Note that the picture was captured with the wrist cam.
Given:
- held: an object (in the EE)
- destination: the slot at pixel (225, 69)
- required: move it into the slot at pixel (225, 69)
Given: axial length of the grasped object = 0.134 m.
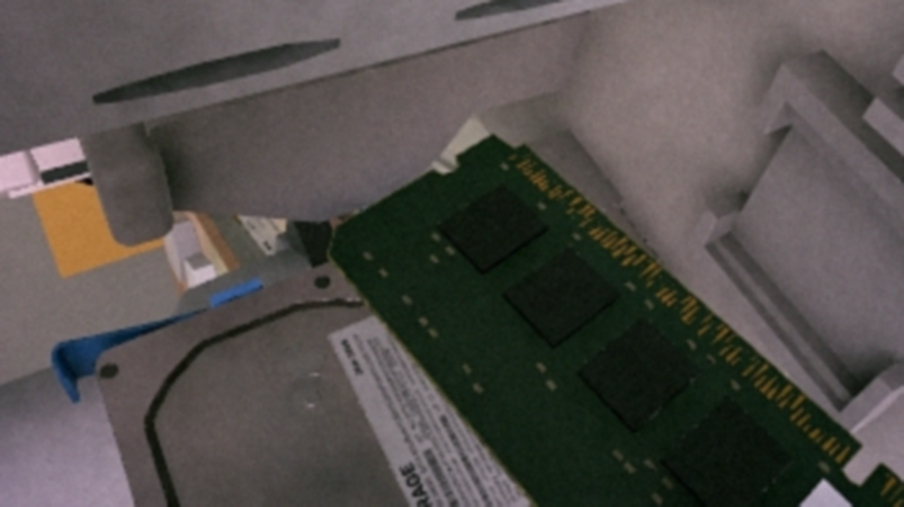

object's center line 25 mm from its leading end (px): (536, 307)
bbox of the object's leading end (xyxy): [324, 132, 494, 237]
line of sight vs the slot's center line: 44.6°
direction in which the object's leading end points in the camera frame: [-0.66, -0.58, 0.48]
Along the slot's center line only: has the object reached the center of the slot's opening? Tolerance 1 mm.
no
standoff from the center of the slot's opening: 23 mm
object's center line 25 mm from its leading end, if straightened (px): (507, 330)
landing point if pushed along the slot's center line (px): (346, 72)
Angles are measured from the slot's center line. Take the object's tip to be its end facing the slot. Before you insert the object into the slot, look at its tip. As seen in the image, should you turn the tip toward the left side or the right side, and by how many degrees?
The right side, 10.3 degrees
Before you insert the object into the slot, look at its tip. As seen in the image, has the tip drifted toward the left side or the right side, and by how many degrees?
The left side, 10.3 degrees
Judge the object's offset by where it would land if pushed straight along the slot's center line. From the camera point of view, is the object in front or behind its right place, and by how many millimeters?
Behind, 12 mm
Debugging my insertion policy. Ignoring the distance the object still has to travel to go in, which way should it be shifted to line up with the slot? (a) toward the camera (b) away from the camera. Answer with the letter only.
a
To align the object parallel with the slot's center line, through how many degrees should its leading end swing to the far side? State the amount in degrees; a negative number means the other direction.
-0.8
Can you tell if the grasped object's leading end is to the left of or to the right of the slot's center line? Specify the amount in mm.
14 mm right
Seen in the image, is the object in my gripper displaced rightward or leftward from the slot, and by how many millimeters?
Rightward, 14 mm
